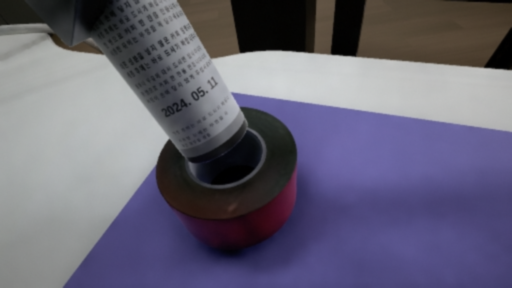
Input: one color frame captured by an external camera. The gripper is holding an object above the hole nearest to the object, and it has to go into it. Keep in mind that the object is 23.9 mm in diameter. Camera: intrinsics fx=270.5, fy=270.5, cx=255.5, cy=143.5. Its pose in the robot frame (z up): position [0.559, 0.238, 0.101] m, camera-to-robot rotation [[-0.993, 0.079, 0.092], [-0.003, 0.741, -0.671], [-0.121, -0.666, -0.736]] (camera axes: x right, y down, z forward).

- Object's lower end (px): (218, 142)
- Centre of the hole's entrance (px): (225, 153)
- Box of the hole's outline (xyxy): [189, 127, 261, 184]
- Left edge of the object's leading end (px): (188, 160)
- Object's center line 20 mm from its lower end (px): (184, 91)
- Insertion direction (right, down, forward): [0.12, 0.67, 0.74]
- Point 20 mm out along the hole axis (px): (211, 111)
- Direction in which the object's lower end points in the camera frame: [0.46, 0.77, 0.45]
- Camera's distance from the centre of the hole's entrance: 9.9 cm
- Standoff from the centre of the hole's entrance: 7.9 mm
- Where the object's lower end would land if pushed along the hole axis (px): (223, 156)
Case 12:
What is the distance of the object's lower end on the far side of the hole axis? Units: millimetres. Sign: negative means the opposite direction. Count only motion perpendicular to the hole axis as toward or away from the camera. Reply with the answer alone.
-1.4
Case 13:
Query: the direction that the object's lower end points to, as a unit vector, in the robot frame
[-0.35, 0.26, -0.90]
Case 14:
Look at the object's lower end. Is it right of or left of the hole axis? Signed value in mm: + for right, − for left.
-1.0
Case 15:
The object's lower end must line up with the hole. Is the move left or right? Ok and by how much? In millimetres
1.0 mm right
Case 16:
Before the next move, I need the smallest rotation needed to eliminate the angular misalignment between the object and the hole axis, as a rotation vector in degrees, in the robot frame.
[-16, -21, 0]
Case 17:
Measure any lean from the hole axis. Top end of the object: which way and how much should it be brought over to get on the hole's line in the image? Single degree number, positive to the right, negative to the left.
15°
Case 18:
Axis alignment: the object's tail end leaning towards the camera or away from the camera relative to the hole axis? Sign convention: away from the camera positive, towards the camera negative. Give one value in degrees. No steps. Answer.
22
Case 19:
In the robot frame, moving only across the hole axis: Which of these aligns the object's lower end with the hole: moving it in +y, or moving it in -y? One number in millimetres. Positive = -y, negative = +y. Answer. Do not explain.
1.6
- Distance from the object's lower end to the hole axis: 1.7 mm
